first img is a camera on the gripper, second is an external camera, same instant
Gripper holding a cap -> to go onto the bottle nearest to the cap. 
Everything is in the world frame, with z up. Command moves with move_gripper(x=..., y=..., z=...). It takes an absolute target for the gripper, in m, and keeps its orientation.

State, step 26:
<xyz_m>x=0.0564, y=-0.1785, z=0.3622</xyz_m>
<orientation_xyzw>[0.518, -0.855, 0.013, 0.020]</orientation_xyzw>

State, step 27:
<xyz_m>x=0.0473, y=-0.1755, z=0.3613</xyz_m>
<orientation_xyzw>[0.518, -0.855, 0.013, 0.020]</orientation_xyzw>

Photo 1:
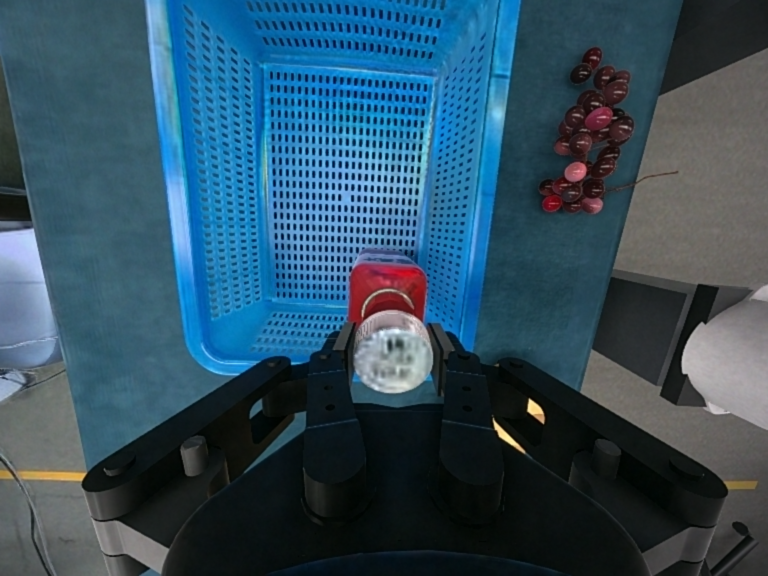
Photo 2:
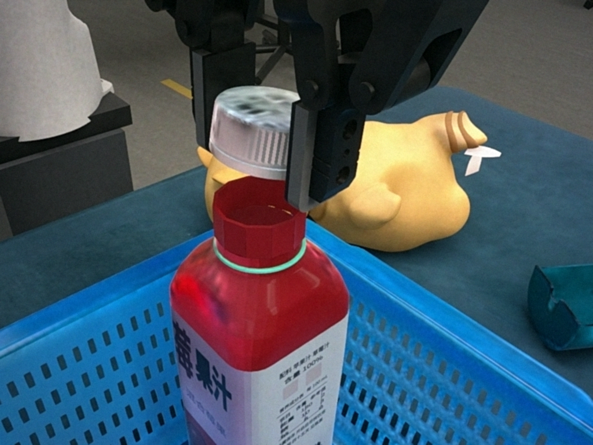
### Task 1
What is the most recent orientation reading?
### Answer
[0.518, -0.855, 0.013, 0.020]

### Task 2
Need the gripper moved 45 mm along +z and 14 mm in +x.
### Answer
move_gripper(x=0.0613, y=-0.1755, z=0.4063)
